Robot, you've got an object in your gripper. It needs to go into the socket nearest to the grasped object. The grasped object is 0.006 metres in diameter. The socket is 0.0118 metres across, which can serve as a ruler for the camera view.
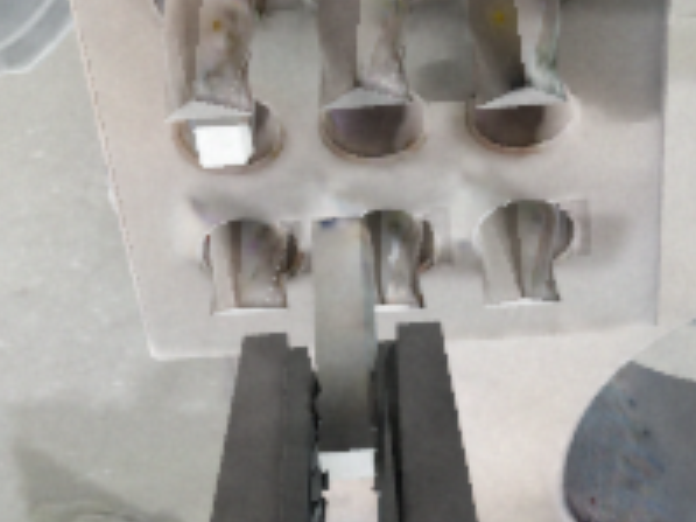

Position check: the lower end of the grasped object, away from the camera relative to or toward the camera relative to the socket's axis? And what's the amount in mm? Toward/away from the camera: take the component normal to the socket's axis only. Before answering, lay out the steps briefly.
Leading end at (342, 233), socket at (374, 125)
Gap along the axis ≈ 18.7 mm
Pushed straight in, it lands at (341, 112)
Its miss has a component of 13.0 px toward the camera
Scale that way ≈ 6.42 px/mm
Offset = 13.0 / 6.42 = 2.0 mm
Answer: 2.0 mm toward

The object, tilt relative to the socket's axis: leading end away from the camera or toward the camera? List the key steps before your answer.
If it were straight, the object would be seen about 46° from end-on
It's seen about 57° from end-on
Its rear end leans 57 - 46 = 11° away from the camera, so its leading end points toward the camera
Answer: Toward

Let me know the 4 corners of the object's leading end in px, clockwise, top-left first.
(311, 219), (368, 214), (372, 246), (317, 250)

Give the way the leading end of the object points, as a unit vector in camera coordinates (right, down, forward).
[-0.02, -0.75, 0.66]

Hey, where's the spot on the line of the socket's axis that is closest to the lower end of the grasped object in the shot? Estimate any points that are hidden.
(378, 245)
